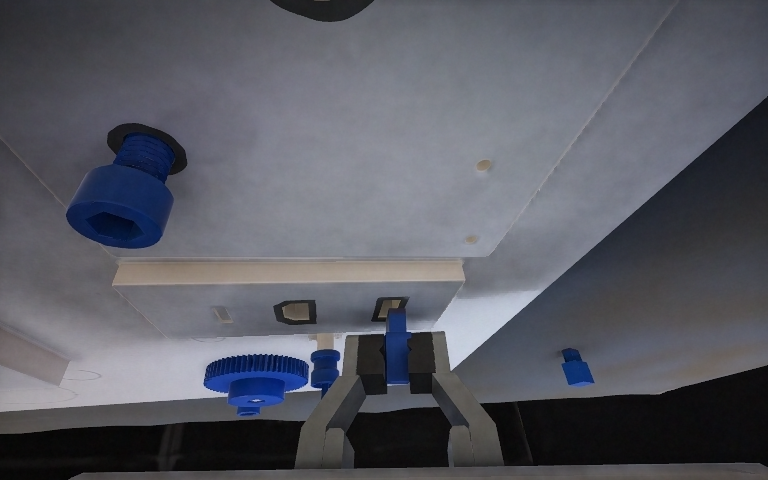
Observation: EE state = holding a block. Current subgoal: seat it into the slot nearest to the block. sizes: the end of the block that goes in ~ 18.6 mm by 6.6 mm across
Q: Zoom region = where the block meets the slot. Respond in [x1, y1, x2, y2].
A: [330, 270, 470, 410]
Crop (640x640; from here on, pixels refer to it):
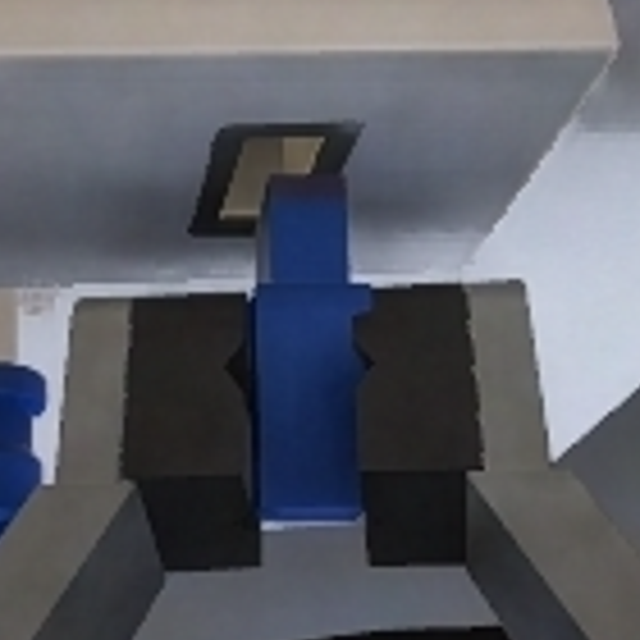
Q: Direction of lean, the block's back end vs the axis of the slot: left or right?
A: Left
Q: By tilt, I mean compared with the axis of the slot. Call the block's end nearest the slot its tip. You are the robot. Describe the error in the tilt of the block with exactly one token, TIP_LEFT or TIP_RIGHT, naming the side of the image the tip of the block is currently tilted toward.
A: TIP_RIGHT
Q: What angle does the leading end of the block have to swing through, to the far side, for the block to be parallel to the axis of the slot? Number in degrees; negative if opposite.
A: 5
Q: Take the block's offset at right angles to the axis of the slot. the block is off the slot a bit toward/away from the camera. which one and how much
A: away, 2.3 mm
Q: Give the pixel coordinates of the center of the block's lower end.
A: (297, 206)
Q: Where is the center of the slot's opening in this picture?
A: (270, 183)
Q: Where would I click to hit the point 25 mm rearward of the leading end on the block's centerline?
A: (307, 503)
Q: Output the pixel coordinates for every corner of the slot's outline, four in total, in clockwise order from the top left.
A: (244, 137), (331, 135), (292, 224), (215, 226)
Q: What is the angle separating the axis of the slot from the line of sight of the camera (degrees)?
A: 67°
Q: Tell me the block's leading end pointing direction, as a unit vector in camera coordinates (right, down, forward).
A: [-0.02, -0.87, 0.49]
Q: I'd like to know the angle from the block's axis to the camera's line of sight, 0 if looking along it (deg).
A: 73°
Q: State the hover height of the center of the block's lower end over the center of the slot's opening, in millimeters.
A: 1.6 mm
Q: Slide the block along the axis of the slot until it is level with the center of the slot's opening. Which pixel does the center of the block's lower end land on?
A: (295, 190)
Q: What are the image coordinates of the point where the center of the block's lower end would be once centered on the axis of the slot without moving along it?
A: (271, 199)
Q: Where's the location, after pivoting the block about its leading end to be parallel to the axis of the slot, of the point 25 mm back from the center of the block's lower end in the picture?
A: (331, 496)
